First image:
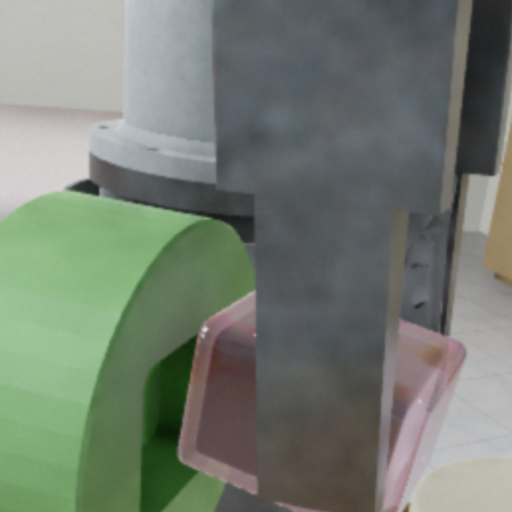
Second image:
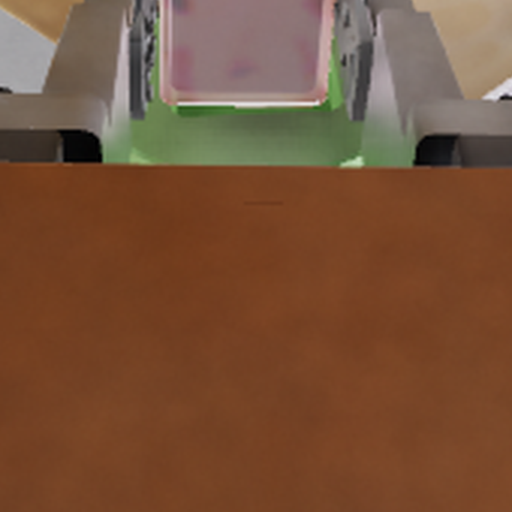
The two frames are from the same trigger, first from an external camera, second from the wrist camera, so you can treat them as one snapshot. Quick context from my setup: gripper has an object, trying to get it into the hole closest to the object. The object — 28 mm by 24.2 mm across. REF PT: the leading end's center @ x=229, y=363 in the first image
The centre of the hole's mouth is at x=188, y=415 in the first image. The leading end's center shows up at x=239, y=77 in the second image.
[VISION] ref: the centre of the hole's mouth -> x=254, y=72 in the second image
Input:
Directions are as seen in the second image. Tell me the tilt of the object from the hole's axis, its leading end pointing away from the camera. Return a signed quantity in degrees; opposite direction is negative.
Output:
-7
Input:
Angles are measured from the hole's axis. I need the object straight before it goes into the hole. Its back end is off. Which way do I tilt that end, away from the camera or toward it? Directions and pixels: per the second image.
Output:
Toward the camera.
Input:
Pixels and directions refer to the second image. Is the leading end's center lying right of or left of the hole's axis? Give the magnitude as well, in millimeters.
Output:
left, 2.7 mm
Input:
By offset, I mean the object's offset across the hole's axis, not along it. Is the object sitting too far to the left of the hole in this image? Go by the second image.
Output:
Yes
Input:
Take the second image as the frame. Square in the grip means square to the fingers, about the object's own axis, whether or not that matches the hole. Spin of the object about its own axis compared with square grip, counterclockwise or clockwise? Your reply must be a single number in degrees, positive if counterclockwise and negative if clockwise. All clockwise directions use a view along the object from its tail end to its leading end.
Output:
3
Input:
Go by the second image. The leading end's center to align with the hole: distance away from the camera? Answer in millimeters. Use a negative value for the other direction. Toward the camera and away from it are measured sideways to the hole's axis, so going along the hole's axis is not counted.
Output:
9.2
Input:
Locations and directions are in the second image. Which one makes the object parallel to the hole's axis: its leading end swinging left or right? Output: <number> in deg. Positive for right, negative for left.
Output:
4
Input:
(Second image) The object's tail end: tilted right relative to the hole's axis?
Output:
yes
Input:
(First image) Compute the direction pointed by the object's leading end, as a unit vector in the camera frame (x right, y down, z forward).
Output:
[-0.92, -0.36, 0.18]
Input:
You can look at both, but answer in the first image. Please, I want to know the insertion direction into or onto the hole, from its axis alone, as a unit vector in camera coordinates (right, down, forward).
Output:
[-0.96, -0.22, 0.16]
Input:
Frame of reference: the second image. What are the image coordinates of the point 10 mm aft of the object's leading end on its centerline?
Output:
x=242, y=24
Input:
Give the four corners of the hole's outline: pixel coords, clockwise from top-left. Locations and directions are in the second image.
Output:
x=173, y=38, x=327, y=32, x=344, y=109, x=170, y=117
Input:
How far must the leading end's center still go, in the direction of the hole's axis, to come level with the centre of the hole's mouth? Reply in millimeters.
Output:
5.1 mm
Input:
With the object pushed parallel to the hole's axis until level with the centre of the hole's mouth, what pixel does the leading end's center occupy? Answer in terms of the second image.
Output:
x=240, y=101
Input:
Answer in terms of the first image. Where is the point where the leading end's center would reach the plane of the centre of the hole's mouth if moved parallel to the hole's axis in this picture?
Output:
x=199, y=356
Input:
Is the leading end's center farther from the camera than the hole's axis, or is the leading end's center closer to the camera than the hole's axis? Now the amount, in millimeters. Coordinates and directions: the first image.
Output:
closer, 1.6 mm
